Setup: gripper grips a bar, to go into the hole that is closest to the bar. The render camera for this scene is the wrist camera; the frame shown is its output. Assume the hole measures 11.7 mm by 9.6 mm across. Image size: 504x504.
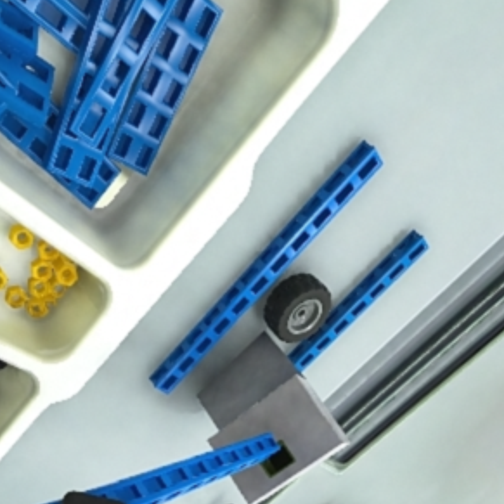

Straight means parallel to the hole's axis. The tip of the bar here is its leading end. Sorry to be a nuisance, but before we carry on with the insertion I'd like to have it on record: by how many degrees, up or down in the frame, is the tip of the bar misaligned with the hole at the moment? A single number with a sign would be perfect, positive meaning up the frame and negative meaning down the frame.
+7°

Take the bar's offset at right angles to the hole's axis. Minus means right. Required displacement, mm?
-1.1 mm

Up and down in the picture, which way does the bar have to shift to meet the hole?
Down

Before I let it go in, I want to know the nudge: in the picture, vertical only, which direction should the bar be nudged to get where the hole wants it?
Down

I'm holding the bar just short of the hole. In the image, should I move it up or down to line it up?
down

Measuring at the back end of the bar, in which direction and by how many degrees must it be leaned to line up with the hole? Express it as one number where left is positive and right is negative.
-7°
